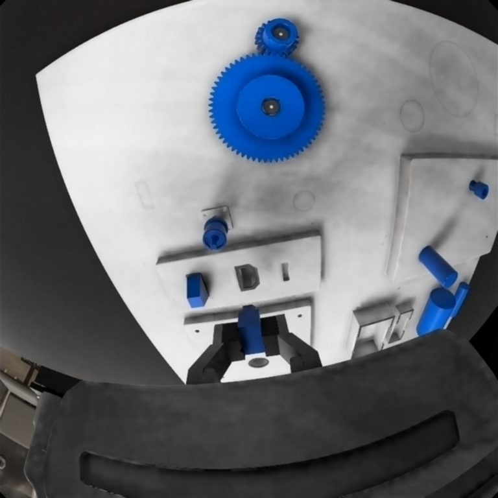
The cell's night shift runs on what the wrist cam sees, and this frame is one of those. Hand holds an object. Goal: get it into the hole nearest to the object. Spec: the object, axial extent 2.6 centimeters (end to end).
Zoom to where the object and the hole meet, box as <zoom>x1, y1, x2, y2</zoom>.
<zoom>180, 240, 330, 390</zoom>
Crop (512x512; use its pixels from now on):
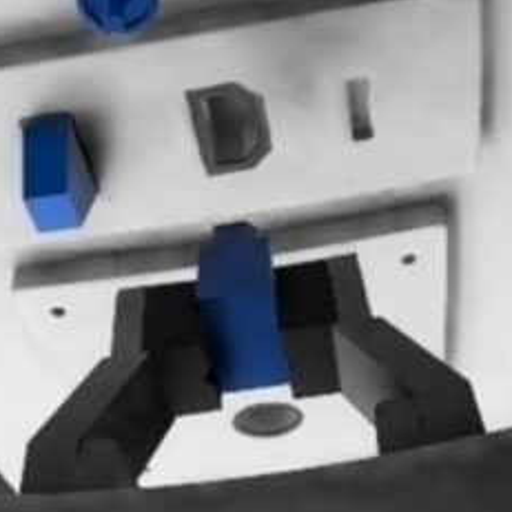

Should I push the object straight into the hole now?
Not yet. Tilt the object's back end 14.8° further from the camera, pivoting on its leading end. Move the object 9.4 mm nearer to the camera. Then guide it straight in.

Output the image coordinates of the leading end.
[242, 258]

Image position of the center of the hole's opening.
[231, 130]

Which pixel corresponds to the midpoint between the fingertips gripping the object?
[243, 292]

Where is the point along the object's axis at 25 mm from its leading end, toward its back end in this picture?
[245, 340]

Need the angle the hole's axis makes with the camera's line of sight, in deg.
39.1°

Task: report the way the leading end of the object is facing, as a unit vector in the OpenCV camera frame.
[-0.02, -0.30, 0.95]

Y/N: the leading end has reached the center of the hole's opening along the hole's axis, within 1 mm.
No

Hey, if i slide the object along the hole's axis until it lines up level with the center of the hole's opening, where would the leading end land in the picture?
[234, 163]
